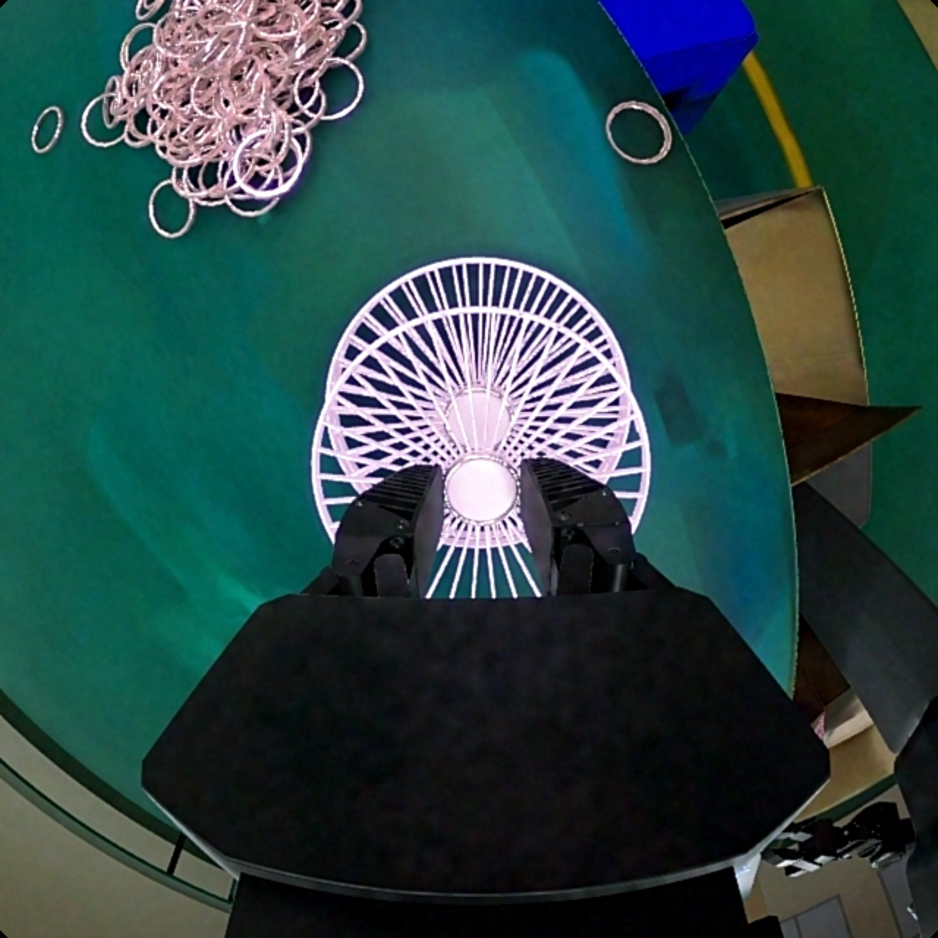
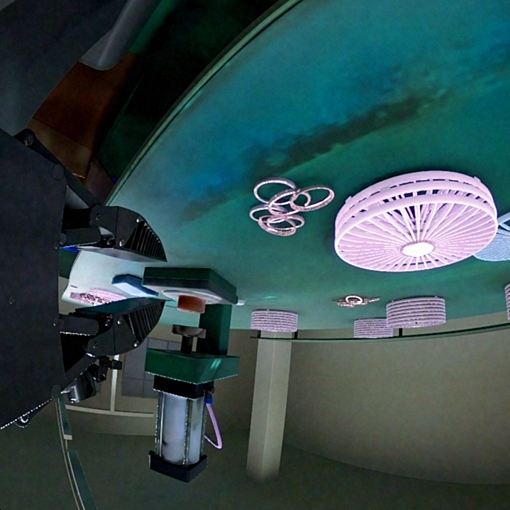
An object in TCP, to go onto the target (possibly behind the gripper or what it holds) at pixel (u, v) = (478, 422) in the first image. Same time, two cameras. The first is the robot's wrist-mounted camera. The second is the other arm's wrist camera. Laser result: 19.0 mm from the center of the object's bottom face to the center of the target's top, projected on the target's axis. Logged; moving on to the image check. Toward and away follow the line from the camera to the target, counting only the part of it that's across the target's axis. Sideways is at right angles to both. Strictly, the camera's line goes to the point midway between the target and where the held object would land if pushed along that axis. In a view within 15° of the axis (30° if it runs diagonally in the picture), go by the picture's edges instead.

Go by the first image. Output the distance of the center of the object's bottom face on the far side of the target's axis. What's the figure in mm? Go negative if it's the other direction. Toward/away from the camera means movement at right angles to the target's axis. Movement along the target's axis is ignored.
18.8

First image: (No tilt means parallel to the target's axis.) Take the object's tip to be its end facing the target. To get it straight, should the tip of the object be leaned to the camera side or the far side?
Lean it 5° to the camera side.
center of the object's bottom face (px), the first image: (481, 480)
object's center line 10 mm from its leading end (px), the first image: (481, 489)
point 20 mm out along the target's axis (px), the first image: (479, 438)
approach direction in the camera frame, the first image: [0.01, -0.43, 0.90]
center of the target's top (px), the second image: (107, 298)
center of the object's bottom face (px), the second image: (108, 304)
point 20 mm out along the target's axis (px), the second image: (106, 304)
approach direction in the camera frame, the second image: [0.09, -0.94, 0.34]
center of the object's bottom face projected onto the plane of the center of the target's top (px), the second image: (109, 299)
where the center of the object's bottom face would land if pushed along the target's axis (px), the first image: (480, 461)

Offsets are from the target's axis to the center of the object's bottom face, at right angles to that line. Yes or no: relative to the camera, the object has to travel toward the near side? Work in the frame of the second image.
No

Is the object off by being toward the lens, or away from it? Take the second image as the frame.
Toward the lens, 15.5 mm.
